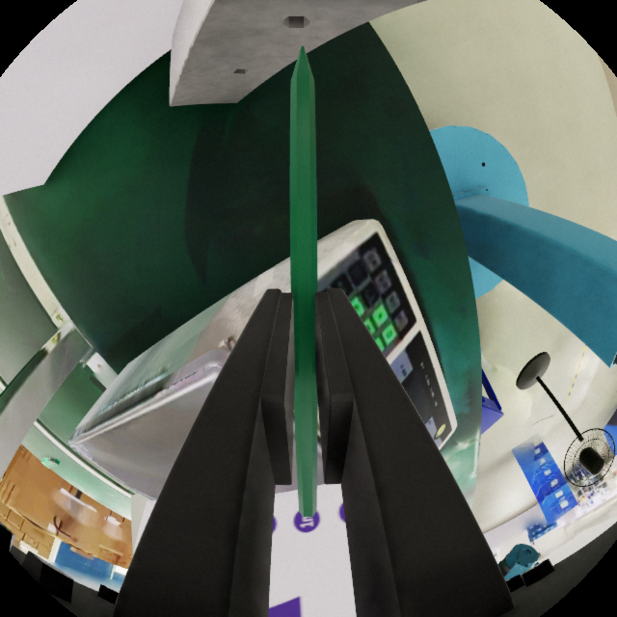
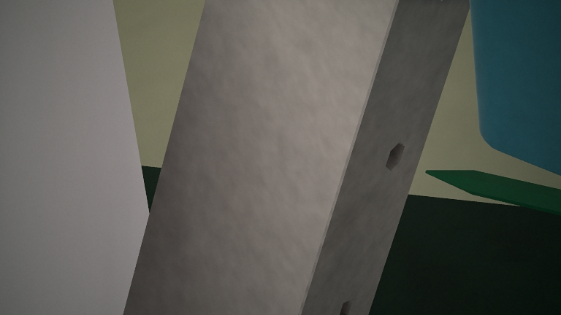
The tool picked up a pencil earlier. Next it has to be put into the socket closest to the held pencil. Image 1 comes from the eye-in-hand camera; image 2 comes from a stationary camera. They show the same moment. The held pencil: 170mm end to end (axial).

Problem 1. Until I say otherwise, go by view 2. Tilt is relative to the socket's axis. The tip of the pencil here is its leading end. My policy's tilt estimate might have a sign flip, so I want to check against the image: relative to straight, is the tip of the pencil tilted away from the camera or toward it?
The tip is tilted away from the camera.
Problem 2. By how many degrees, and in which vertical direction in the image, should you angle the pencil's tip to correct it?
11° up
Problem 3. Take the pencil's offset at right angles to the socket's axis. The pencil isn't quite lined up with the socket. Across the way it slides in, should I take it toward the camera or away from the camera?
toward
